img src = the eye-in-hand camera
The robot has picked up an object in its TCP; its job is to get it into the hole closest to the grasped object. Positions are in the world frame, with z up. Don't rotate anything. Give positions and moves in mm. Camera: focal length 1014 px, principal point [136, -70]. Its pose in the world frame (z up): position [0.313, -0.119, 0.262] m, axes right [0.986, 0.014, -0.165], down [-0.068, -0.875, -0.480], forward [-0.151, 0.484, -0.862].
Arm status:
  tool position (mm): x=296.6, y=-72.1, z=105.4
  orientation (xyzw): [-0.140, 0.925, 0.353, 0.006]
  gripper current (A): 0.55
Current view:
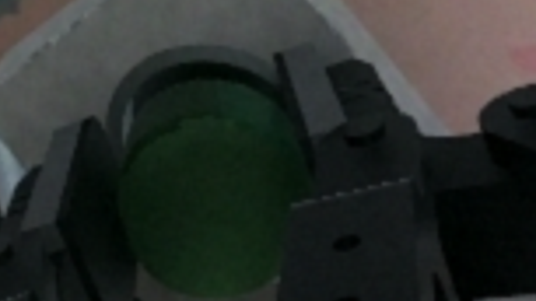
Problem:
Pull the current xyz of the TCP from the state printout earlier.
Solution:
x=296.6, y=-72.1, z=105.4
